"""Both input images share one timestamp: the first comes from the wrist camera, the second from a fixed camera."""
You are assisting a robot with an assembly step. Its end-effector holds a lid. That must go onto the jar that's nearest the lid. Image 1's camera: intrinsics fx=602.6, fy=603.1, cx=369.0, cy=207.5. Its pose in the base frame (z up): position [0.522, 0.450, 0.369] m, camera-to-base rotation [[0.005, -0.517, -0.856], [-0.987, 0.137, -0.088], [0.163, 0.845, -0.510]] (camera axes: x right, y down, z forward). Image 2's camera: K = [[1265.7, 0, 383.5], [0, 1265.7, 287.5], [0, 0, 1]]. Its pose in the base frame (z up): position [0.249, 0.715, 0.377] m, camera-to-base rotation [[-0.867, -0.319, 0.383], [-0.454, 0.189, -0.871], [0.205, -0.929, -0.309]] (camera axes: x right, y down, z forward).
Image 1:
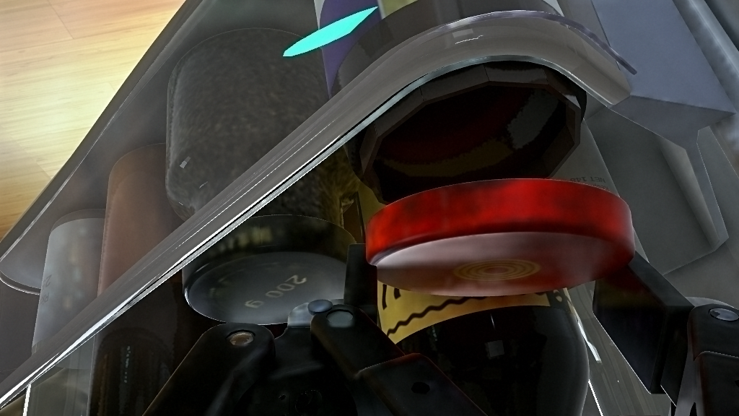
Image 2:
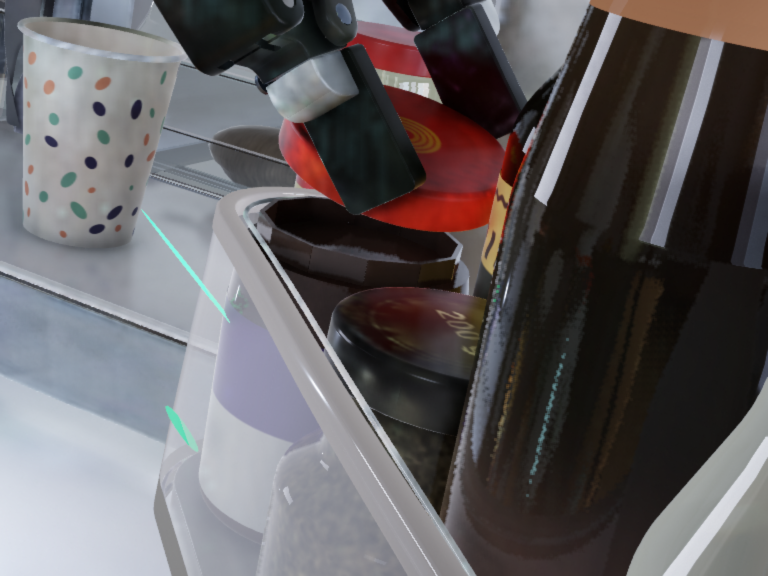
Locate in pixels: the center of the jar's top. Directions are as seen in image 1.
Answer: [473, 159]
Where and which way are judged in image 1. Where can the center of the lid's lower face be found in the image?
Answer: [492, 227]
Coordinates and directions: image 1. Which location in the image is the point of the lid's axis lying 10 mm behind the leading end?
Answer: [495, 266]
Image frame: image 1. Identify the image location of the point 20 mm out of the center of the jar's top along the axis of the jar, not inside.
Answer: [494, 226]
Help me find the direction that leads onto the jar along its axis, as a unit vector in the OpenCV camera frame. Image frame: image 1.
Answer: [-0.16, -0.84, 0.51]
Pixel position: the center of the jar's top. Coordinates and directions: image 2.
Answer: [363, 227]
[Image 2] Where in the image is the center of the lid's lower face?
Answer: [391, 168]
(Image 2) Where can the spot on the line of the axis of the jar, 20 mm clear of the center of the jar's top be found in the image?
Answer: [377, 158]
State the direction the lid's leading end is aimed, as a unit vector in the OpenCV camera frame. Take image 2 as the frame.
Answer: [-0.29, 0.81, 0.51]
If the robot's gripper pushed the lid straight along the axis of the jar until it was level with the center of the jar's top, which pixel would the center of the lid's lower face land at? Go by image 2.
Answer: [378, 231]
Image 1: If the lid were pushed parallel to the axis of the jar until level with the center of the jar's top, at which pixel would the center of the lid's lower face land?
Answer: [474, 169]
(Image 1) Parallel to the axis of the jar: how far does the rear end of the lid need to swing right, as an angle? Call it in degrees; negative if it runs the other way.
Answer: 12
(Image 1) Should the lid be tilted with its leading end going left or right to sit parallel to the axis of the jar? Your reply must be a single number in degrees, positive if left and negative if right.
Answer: 12
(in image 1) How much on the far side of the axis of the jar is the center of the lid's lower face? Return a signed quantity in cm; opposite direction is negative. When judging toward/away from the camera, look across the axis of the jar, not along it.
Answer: 0.44
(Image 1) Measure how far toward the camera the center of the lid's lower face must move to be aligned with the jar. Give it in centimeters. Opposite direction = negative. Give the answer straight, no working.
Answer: 0.44
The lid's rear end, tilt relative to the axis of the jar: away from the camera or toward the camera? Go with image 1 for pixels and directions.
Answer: away
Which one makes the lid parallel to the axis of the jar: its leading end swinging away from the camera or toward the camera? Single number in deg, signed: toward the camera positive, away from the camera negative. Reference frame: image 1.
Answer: -7
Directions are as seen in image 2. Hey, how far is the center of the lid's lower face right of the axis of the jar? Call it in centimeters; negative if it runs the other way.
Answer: 0.43
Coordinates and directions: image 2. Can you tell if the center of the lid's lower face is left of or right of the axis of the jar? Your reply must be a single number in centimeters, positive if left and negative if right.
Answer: -0.43
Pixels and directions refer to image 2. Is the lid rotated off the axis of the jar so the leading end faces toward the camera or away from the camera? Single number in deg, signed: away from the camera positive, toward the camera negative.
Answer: 13
